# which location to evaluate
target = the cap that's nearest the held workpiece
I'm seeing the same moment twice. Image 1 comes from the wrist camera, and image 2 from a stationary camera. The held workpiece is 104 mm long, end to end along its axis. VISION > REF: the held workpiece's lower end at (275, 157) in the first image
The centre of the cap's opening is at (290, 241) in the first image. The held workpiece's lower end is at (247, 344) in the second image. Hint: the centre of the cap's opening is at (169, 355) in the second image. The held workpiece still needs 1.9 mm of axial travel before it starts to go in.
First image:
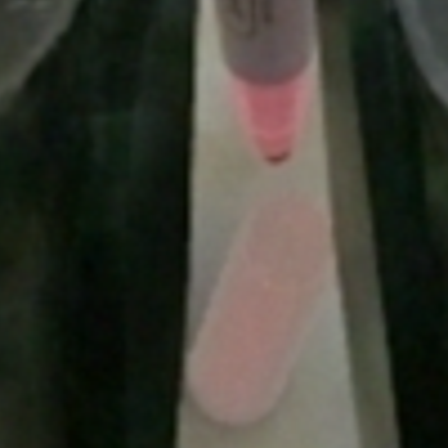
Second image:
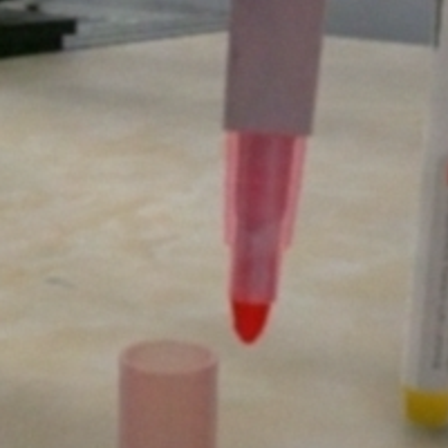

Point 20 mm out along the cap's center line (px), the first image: (323, 161)
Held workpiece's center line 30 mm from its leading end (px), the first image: (266, 26)
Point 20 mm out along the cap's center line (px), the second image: (171, 200)
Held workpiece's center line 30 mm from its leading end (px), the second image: (269, 102)
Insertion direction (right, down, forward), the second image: [-0.01, 0.94, 0.35]
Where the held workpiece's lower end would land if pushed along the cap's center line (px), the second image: (247, 358)
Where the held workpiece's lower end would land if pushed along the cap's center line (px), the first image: (272, 164)

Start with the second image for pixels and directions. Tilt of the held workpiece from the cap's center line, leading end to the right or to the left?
Left

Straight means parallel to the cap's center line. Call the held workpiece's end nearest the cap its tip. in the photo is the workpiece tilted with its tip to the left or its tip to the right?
left

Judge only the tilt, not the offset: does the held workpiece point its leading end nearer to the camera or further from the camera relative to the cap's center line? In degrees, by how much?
Nearer, 12 deg

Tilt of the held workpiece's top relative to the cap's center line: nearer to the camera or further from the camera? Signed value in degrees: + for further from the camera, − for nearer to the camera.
12
